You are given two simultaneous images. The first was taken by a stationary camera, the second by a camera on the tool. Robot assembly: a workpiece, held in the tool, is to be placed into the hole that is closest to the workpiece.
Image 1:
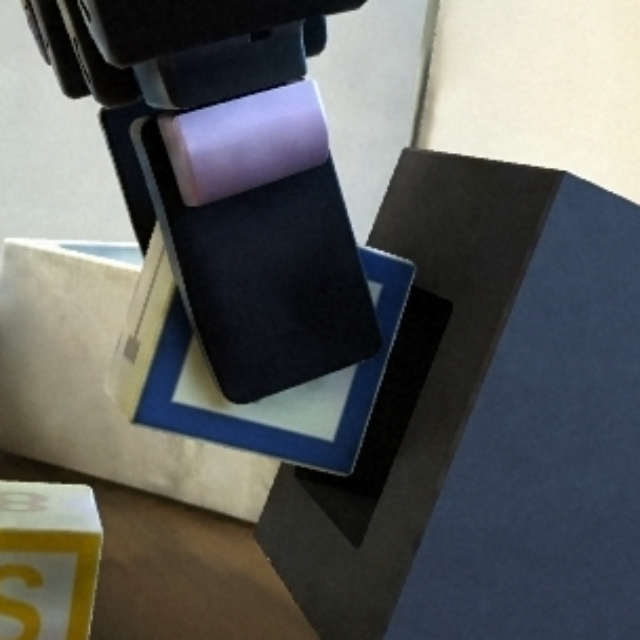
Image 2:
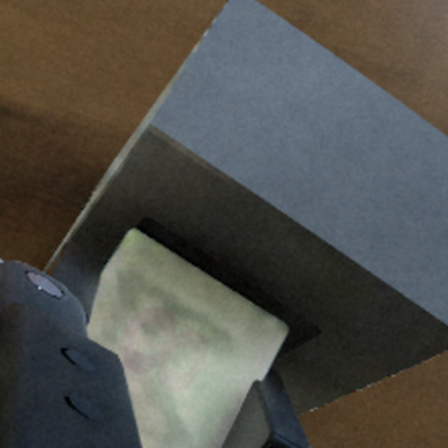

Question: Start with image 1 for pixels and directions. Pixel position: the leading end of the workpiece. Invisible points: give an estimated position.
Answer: [353, 358]
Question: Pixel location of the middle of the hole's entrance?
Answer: [366, 397]
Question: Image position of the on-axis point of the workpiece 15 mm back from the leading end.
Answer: [255, 329]
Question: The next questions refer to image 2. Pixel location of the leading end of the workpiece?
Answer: [185, 305]
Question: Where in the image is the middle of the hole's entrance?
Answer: [195, 307]
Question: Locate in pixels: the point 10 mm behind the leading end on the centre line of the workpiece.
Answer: [157, 353]
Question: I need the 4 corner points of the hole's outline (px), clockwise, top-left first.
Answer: [146, 214], [324, 331], [233, 381], [84, 286]
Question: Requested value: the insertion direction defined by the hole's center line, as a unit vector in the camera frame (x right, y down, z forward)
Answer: [0.45, -0.72, 0.52]
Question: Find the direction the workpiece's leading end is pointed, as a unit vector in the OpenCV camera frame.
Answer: [0.49, -0.72, 0.49]
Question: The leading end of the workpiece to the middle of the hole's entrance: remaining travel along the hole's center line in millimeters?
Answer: 3.0 mm
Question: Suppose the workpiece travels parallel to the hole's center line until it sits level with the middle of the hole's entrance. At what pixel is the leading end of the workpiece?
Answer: [192, 292]
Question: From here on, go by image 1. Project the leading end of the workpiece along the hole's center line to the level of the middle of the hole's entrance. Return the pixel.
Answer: [372, 364]
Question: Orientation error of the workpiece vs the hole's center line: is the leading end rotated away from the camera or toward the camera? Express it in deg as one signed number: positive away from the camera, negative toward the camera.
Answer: -1.8
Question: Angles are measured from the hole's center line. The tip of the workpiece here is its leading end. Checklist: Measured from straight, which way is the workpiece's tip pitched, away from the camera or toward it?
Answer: The tip is pitched 1.8° toward the camera.
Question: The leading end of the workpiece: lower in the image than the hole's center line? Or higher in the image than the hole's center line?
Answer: Higher
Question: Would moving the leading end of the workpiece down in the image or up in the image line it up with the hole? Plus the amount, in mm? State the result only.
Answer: 4.8 mm down
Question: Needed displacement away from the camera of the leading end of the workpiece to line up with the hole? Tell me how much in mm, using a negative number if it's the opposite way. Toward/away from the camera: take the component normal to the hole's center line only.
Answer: -2.0
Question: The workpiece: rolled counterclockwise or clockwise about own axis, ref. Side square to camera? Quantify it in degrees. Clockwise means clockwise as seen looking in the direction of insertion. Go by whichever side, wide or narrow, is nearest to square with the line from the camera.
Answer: 1.9° clockwise
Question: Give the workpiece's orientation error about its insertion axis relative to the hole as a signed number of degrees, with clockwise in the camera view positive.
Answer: -4.8°
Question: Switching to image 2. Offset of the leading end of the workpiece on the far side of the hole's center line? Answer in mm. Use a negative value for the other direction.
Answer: -4.9
